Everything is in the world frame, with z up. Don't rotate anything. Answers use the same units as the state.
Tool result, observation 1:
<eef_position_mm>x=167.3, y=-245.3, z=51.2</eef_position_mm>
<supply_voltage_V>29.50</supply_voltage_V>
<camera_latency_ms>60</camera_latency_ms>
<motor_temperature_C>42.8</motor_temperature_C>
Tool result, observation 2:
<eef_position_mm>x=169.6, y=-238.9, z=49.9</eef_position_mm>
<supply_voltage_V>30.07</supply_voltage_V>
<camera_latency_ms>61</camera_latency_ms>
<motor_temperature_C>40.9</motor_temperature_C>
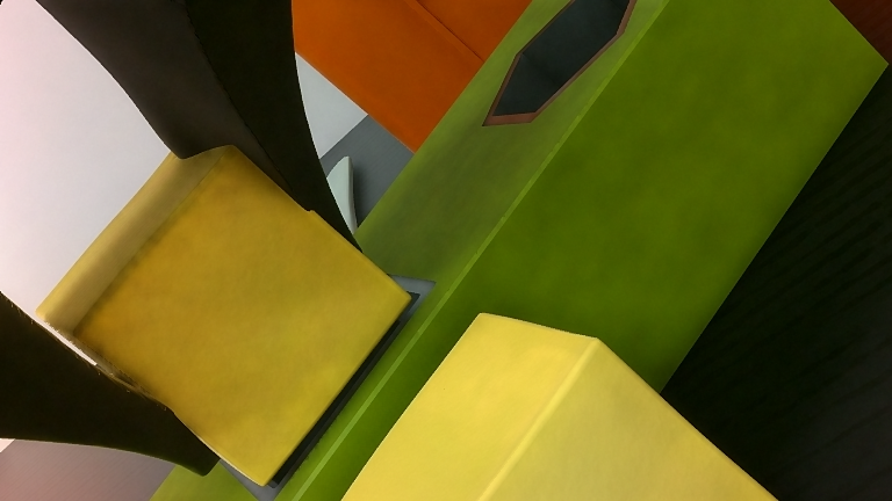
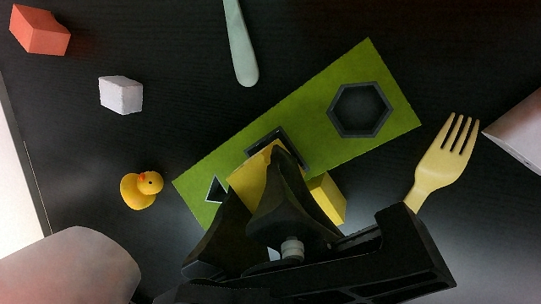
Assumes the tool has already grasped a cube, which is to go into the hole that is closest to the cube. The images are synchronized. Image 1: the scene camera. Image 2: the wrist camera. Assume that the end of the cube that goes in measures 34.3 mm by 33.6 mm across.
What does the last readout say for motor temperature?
40.9 C

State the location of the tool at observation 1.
x=167.3, y=-245.3, z=51.2

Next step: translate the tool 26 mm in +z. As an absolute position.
x=169.6, y=-238.9, z=75.9
